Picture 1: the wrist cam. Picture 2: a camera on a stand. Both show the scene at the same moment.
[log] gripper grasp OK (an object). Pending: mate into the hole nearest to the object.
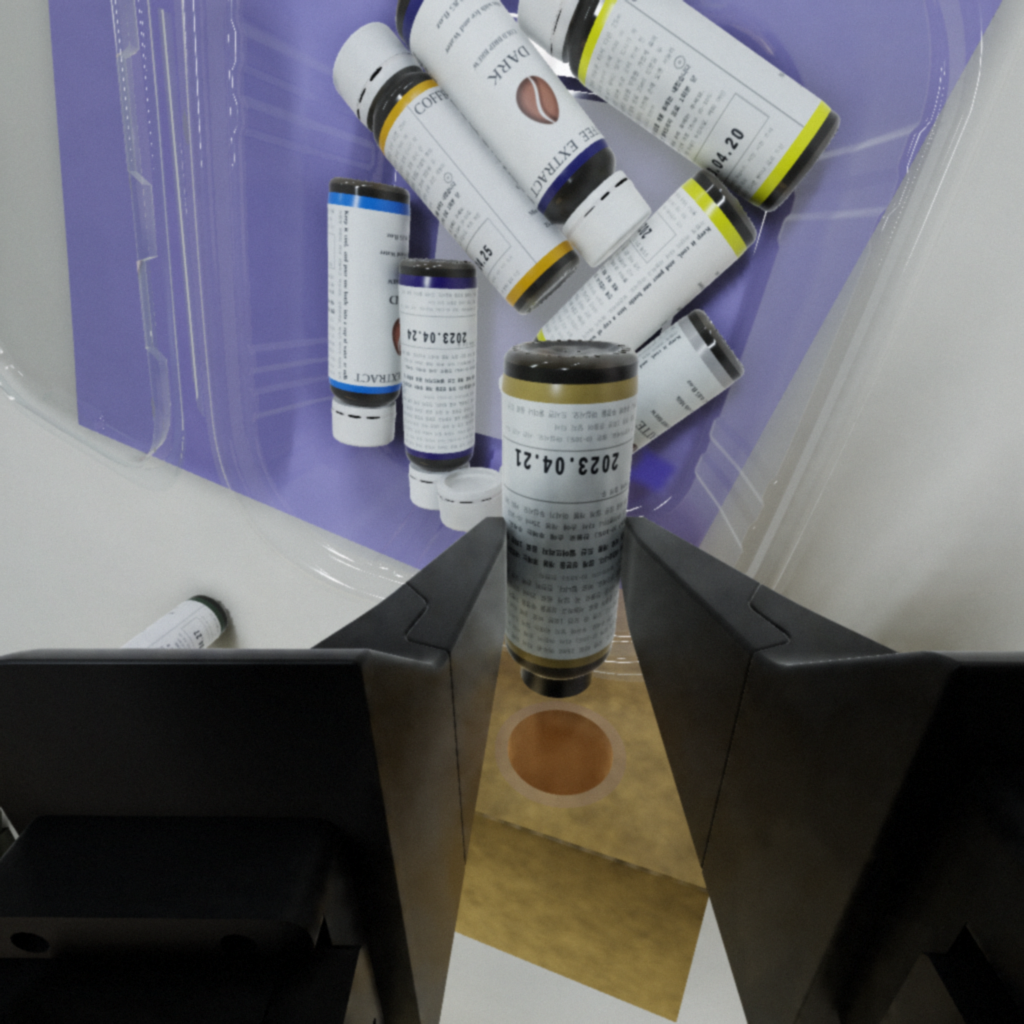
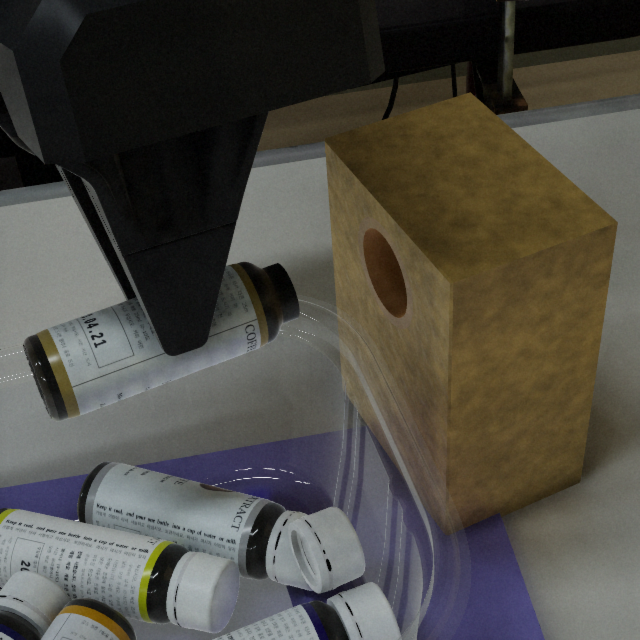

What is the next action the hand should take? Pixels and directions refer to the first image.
Shift the object 1.9 mm to the right and 6.3 mm away from the viewer. Then push it straight in.
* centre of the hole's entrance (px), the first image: (559, 748)
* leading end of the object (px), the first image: (556, 672)
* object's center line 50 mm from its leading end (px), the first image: (566, 458)
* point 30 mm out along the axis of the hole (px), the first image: (566, 654)
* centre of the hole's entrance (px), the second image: (384, 273)
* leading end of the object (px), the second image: (287, 290)
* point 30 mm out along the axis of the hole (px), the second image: (287, 308)
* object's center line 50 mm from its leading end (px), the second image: (111, 354)
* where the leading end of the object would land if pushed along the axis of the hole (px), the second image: (384, 256)
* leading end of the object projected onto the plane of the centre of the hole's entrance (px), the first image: (551, 768)
